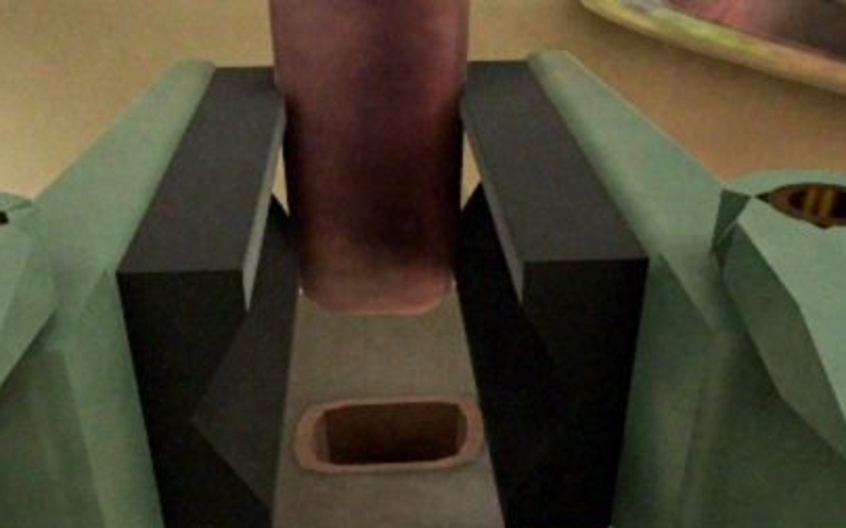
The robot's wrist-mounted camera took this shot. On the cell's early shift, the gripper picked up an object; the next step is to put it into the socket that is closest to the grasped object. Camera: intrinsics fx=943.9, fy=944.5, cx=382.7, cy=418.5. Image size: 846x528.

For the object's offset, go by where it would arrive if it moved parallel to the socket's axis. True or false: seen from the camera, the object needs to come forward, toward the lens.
False
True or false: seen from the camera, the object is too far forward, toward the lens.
True
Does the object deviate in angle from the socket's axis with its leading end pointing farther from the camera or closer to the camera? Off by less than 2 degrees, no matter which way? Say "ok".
ok
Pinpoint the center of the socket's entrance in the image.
(389, 432)
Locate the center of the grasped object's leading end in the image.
(381, 302)
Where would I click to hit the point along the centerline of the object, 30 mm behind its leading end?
(373, 48)
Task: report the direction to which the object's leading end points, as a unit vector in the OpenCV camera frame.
[0.02, 0.72, 0.70]
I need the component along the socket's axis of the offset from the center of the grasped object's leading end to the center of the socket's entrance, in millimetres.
24.0 mm
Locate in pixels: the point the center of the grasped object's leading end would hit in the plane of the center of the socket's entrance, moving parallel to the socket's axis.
(388, 446)
